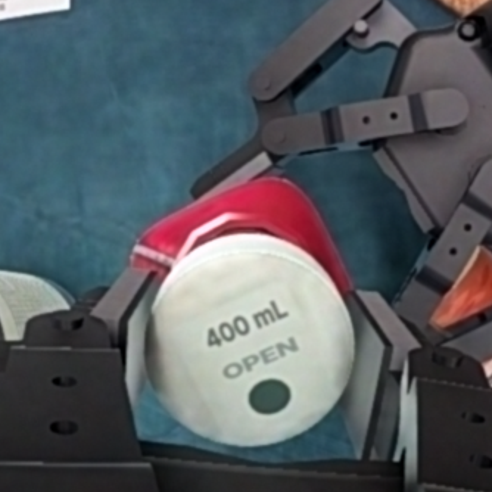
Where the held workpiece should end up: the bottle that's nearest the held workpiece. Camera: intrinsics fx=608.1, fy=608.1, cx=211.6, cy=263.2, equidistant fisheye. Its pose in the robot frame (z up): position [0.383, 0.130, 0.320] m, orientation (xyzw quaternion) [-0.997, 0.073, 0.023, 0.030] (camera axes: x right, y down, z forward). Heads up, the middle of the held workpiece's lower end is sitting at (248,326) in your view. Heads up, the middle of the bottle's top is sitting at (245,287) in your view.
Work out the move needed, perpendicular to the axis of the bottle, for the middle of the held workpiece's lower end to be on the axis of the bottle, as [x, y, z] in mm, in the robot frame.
[0.7, 8.4, 0.0]
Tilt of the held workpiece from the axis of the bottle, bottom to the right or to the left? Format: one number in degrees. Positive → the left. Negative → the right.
0
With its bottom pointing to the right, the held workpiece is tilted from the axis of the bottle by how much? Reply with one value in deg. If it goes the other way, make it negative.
0
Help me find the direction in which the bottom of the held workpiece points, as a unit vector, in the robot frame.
[0.04, 0.27, -0.96]
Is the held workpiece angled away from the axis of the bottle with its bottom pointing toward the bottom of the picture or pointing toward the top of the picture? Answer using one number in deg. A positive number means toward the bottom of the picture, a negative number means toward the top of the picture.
-16
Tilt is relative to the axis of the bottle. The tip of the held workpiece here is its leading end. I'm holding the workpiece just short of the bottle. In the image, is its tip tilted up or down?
Up
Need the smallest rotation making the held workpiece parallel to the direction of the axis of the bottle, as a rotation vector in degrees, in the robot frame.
[-16, 2, 0]
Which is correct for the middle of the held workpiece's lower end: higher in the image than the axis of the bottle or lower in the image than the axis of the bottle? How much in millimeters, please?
Lower, 8.4 mm
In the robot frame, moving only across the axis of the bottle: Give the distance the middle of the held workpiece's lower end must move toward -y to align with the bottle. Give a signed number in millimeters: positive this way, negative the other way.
-8.4
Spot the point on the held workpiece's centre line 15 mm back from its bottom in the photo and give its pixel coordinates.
(248,351)
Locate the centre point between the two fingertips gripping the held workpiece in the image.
(247,333)
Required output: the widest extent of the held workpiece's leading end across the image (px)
187 px
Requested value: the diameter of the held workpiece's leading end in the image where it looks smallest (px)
176 px
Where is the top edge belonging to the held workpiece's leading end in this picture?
(248,233)
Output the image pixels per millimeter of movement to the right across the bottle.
4.4
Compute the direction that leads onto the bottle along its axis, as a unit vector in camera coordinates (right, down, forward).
[0.05, 0.06, 1.00]
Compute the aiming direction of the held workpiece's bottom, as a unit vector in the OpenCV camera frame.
[0.05, -0.22, 0.97]
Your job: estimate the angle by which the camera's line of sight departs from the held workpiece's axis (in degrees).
19°
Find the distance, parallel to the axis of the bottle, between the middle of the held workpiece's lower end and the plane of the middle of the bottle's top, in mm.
Unclear from nearly end-on: roughly 0 to 15 mm. A side view would settle it.
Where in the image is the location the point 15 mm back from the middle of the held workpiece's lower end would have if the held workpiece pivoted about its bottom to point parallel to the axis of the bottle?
(248,330)
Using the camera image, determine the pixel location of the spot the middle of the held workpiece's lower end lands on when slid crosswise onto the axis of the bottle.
(245,287)
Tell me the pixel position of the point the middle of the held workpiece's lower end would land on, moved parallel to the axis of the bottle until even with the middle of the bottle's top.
(247,325)
